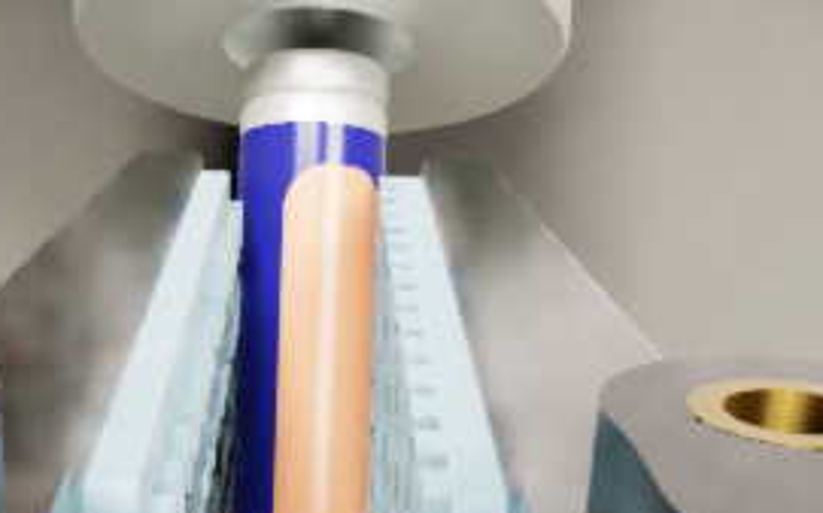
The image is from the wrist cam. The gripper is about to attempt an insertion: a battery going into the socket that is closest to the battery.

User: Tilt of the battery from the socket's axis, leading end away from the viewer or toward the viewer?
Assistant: Toward
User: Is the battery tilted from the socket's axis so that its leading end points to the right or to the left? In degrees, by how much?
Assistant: 1 degree left
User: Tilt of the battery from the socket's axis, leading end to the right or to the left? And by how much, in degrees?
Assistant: 1 degree left
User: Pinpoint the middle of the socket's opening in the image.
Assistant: (318, 48)
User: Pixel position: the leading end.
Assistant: (315, 55)
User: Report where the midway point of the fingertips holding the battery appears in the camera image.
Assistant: (305, 335)
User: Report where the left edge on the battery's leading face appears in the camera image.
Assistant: (243, 53)
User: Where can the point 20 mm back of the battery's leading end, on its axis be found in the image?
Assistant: (305, 340)
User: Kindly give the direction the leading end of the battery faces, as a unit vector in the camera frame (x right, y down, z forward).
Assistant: [0.03, -1.00, -0.03]
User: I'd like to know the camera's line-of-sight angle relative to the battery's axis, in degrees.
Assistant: 72
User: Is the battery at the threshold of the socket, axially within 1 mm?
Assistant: Yes
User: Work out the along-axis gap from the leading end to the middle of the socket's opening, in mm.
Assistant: 0
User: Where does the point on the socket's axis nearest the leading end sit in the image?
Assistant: (318, 55)
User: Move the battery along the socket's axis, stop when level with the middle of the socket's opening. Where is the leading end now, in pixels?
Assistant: (316, 48)
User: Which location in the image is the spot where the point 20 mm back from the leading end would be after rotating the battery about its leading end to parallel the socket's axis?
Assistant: (299, 335)
